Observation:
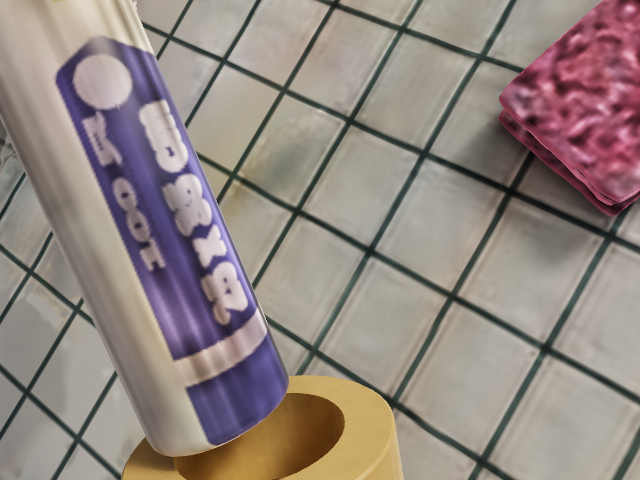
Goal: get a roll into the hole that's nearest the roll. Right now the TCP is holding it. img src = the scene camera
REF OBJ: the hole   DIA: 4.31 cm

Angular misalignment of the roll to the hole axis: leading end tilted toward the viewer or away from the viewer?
Toward
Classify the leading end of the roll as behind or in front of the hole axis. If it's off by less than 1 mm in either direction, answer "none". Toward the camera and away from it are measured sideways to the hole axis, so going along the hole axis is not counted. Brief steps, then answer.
Leading end at [225, 415], hole at [260, 433]
Gap along the axis ≈ 3.9 mm
Pushed straight in, it lands at [228, 429]
Its miss has a component of 12.2 px away from the viewer
Scale that way ≈ 1.86 px/mm
Offset = 12.2 / 1.86 = 6.6 mm
=> Behind
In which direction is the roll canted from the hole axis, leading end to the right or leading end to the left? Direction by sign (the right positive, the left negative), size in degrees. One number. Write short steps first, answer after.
Leading end at [225, 415]
50 mm back along its center line: [148, 238]
If it were straight, that would be at [187, 228]
The difference has a component of 41.4 px to the left
At about 4.19 px/mm, that's 41.4 / 4.19 = 9.9 mm
Its back end leans asin(9.9 / 50) = 11° that way, so its leading end points to the right
=> 11
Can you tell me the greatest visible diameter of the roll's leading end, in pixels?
148
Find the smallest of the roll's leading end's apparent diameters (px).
51
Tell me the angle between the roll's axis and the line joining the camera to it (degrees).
70
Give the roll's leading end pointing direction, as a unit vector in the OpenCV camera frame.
[0.36, 0.92, 0.12]
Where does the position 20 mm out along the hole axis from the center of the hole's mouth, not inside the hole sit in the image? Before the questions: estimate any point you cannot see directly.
[246, 358]
